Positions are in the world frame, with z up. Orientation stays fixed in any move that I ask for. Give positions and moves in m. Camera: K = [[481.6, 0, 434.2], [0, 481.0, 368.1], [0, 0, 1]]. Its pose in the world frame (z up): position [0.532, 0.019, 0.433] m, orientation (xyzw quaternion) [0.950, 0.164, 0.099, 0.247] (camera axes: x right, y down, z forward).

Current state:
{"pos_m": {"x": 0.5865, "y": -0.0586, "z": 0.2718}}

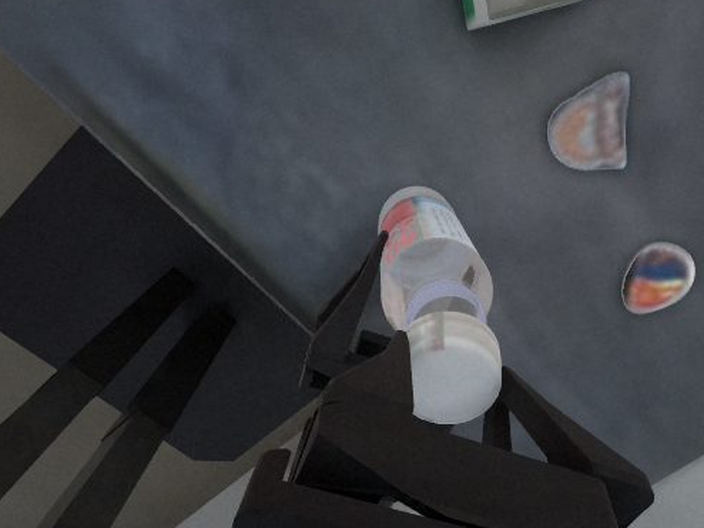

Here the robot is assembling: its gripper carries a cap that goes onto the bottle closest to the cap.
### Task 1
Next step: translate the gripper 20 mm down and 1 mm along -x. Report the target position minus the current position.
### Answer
{"x": -0.0010, "y": 0.0000, "z": -0.0200}
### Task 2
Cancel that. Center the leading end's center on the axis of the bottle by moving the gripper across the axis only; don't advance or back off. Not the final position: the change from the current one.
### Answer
{"x": 0.0031, "y": 0.0011, "z": 0.0000}
